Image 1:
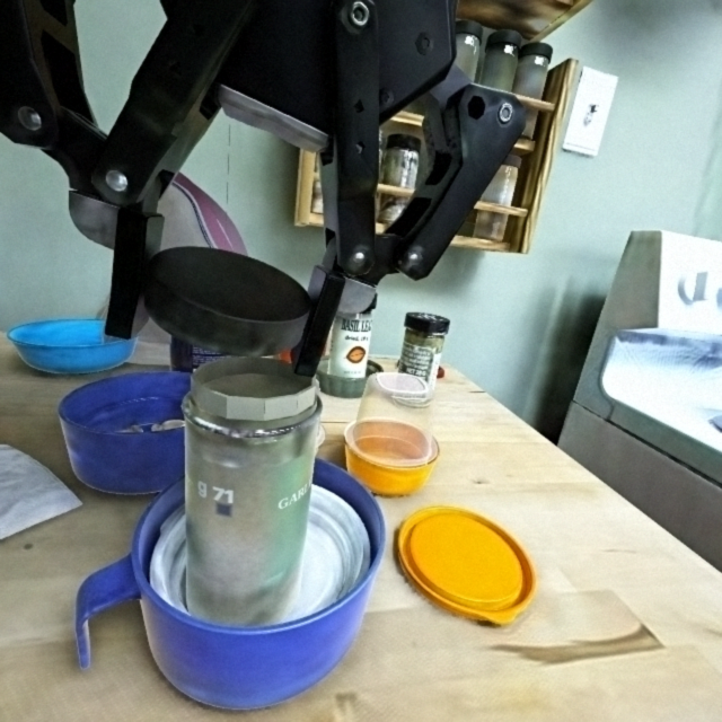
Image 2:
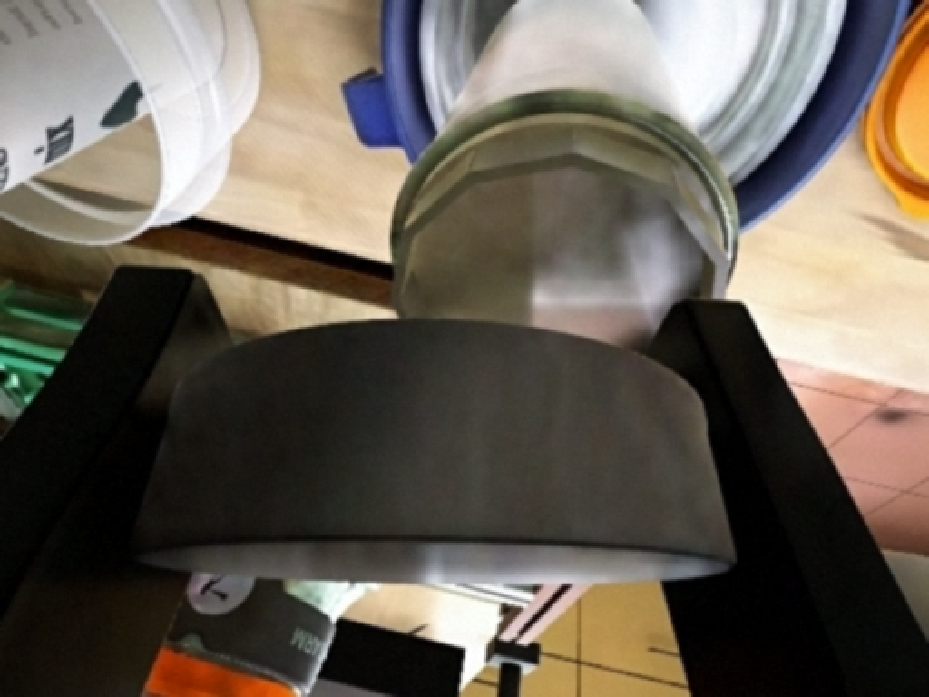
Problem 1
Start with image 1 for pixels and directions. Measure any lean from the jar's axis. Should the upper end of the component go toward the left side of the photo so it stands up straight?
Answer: Yes
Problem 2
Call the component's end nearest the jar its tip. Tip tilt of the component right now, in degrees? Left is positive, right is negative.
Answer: +10°
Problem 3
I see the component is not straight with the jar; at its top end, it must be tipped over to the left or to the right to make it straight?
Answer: It must be tipped to the left.
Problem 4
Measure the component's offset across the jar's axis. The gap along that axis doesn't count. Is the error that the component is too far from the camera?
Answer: No
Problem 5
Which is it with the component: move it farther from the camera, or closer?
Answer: Move it farther from the camera, 0.9 mm.
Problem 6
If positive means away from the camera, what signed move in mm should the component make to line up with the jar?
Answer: +0.9 mm
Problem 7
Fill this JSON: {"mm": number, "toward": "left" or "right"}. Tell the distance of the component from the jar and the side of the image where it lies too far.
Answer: {"mm": 9.9, "toward": "left"}
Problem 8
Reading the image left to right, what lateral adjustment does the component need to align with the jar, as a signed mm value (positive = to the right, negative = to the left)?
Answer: +9.9 mm
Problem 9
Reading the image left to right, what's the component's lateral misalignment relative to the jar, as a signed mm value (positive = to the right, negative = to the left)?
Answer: -9.9 mm
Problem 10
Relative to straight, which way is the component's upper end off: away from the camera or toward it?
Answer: Its upper end is off toward the camera.
